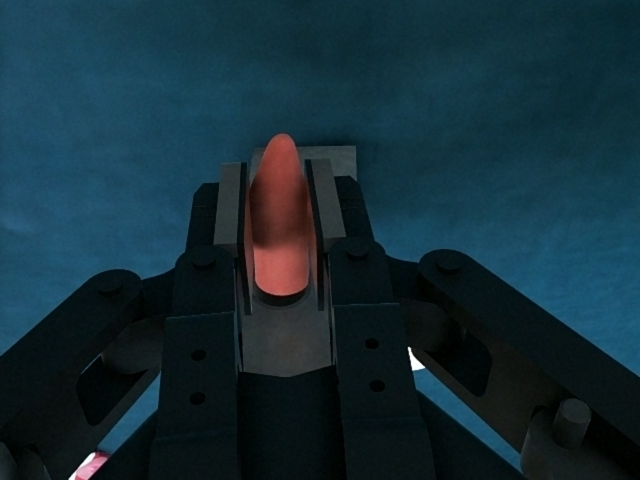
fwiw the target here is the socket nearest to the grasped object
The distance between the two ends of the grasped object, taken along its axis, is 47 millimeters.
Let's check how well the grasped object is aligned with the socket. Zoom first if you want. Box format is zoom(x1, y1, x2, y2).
zoom(100, 70, 450, 420)
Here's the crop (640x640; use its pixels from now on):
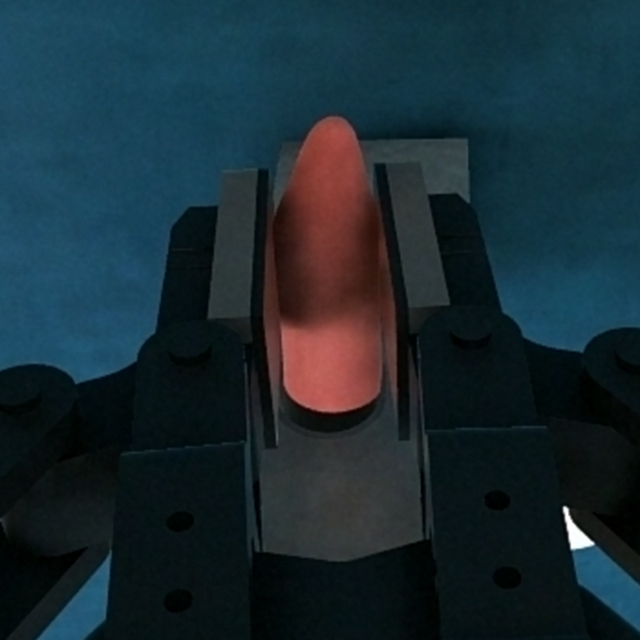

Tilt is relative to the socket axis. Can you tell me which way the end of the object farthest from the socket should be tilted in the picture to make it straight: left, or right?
Left

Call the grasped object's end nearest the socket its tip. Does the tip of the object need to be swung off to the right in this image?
Yes.

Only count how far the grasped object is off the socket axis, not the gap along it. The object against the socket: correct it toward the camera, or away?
away

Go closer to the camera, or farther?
Farther.

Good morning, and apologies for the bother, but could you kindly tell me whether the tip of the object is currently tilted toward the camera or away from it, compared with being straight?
Toward

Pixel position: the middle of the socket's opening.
(328, 388)

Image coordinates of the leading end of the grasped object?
(334, 378)

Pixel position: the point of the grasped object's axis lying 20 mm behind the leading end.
(330, 276)

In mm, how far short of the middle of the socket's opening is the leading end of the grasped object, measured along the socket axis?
19.1 mm

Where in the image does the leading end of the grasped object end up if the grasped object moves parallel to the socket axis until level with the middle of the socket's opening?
(345, 445)
